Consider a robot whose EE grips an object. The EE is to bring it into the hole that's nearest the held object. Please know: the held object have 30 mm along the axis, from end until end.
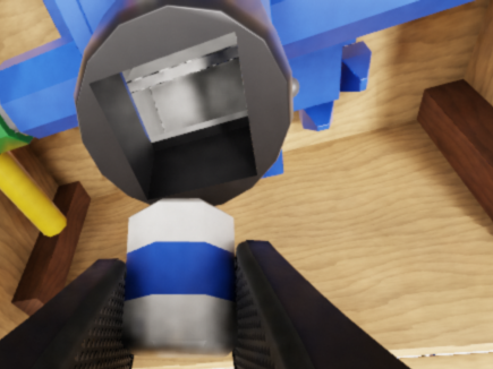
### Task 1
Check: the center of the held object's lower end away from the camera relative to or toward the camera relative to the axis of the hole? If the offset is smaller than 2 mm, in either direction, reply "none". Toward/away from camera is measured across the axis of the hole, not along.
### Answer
away
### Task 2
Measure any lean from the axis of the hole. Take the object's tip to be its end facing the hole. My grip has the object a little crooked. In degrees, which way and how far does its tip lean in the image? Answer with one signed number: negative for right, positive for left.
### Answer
3°
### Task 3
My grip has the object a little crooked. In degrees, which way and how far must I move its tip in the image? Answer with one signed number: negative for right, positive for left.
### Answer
-3°
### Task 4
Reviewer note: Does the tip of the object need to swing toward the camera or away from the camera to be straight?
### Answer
The tip needs to swing 20° away from the camera.
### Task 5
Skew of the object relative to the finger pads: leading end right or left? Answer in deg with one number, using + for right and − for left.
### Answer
0
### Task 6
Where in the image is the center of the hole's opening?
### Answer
(181, 134)
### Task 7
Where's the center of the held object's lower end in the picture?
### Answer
(181, 218)
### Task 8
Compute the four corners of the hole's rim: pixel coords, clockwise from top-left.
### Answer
(87, 83), (235, 30), (257, 175), (147, 200)
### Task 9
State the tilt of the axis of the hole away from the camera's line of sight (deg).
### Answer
31°
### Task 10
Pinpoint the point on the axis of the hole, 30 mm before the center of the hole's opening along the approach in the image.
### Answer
(174, 238)
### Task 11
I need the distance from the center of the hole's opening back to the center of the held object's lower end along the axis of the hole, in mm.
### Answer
11.6 mm
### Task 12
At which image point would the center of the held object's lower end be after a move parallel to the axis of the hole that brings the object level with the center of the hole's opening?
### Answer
(183, 185)
